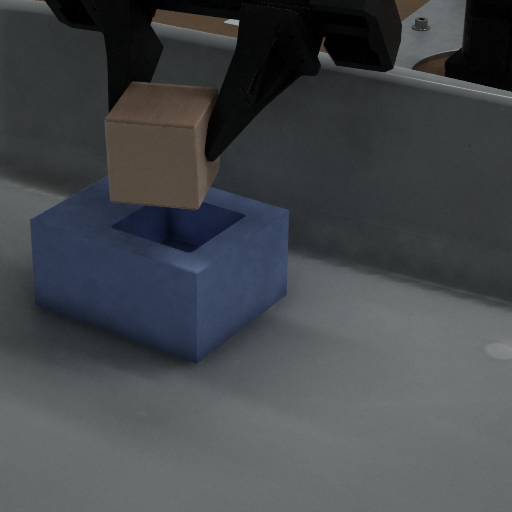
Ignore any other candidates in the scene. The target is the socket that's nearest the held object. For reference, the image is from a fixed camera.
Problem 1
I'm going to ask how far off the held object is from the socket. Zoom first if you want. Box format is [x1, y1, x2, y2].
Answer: [20, 90, 320, 390]
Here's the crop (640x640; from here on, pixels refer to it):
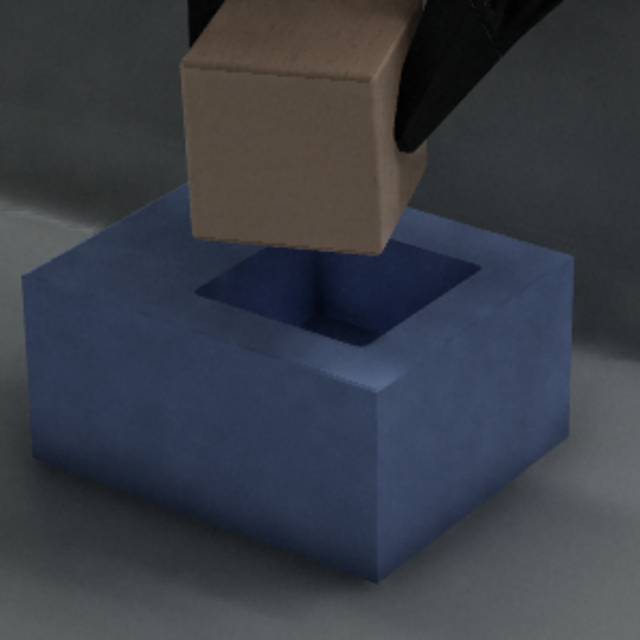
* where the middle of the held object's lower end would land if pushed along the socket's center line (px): (313, 302)

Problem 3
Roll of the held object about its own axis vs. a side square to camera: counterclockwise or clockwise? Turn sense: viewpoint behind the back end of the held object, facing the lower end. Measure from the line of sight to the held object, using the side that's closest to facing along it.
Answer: clockwise
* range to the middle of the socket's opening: 76.1 cm
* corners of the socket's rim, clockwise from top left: (190, 292), (316, 216), (484, 267), (363, 348)
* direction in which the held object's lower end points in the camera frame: [0.01, 0.86, 0.50]
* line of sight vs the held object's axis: 63 degrees
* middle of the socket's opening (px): (338, 279)

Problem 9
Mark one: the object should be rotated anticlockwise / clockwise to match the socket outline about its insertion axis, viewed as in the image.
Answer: clockwise

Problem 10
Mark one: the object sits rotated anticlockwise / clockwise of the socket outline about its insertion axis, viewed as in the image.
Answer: anticlockwise
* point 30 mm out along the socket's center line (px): (337, 165)

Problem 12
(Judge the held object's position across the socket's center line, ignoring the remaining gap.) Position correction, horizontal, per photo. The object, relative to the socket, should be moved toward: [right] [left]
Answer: Right

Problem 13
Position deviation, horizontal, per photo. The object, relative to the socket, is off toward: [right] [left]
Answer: Left

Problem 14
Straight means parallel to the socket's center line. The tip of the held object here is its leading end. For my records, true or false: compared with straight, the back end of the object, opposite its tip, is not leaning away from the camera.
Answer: True

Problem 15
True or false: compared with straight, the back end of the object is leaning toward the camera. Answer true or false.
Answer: true
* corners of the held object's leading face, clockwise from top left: (247, 152), (428, 168), (381, 259), (190, 241)
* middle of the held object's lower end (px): (312, 204)

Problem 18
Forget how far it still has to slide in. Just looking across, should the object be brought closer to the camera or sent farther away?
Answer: farther away

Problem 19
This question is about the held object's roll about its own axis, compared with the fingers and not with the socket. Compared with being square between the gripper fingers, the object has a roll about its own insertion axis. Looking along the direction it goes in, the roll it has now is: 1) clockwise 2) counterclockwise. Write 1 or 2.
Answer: 2

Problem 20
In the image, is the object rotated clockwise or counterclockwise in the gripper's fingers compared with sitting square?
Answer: counterclockwise
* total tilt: 3 degrees
